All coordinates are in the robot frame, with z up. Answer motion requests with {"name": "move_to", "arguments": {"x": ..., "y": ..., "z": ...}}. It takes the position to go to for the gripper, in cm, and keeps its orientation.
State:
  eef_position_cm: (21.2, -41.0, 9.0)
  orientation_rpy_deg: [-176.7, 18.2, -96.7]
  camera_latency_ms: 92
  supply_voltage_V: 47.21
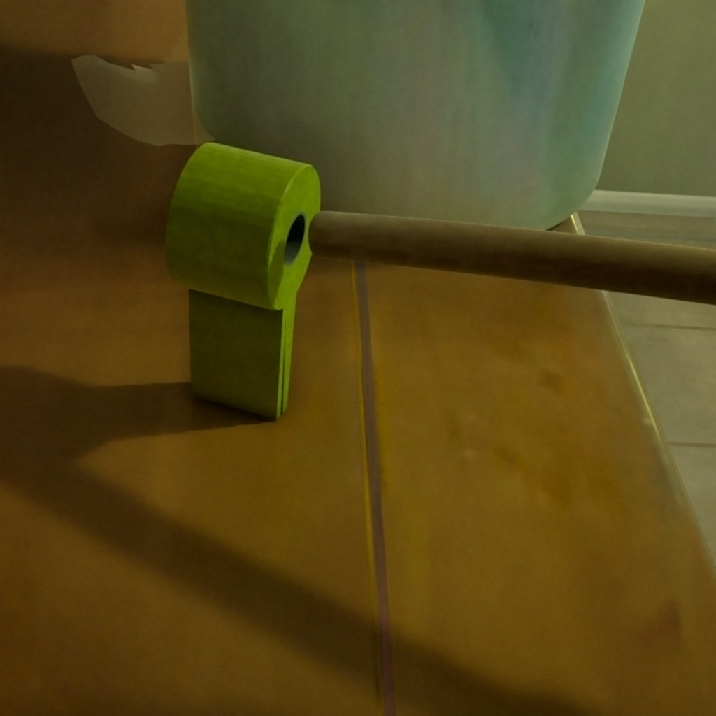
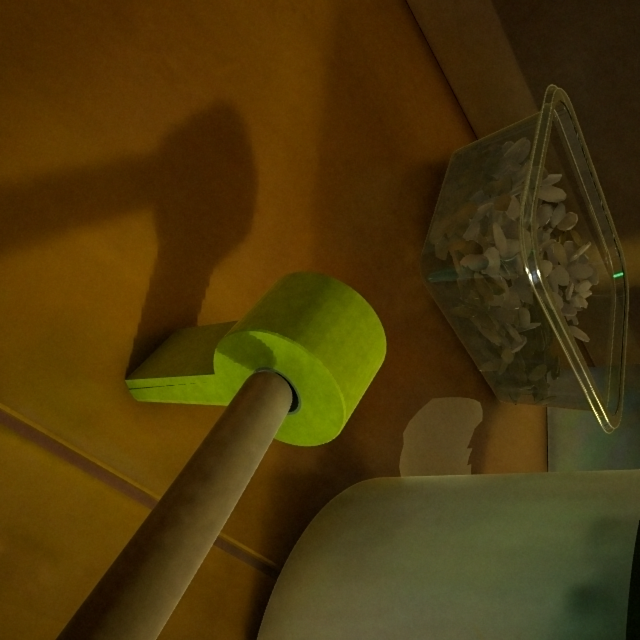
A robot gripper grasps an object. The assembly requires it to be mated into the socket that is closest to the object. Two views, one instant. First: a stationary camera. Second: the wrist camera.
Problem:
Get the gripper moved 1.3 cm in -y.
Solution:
{"name": "move_to", "arguments": {"x": 21.2, "y": -42.3, "z": 9.0}}
